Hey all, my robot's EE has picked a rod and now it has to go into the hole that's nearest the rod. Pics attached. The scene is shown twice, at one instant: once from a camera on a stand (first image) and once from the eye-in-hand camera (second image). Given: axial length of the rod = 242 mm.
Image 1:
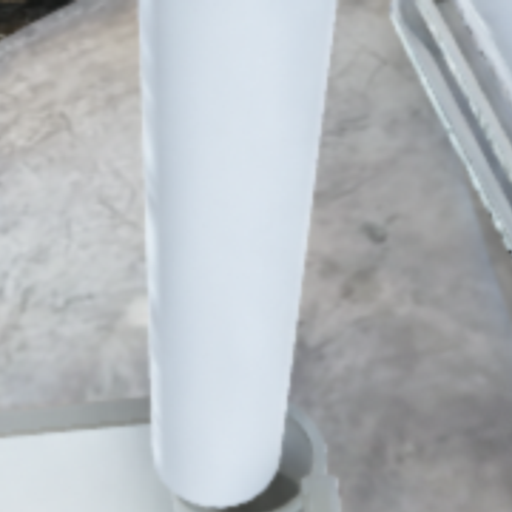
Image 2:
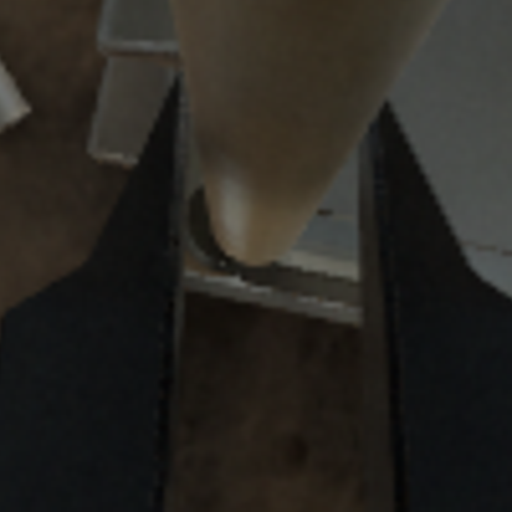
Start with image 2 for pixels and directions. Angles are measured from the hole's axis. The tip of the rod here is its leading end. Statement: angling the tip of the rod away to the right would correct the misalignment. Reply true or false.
false
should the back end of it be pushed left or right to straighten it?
right
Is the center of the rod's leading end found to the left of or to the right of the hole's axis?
Right
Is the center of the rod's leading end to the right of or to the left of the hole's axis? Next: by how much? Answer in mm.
3.3 mm right
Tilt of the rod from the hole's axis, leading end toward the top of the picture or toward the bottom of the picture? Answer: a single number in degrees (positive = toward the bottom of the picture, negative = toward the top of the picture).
+2
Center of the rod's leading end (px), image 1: (216, 453)
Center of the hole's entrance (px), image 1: (246, 457)
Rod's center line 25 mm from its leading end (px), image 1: (222, 317)
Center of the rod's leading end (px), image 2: (256, 218)
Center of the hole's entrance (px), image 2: (234, 216)
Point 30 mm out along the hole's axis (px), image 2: (255, 207)
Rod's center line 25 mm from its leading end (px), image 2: (259, 205)
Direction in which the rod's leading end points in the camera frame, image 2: [0.05, 0.14, 0.99]
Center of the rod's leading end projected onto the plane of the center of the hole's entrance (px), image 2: (255, 219)
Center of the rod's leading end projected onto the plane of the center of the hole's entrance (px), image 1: (217, 462)
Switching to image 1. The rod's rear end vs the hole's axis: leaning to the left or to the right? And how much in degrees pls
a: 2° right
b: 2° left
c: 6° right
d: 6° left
c
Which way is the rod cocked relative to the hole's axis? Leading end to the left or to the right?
Left
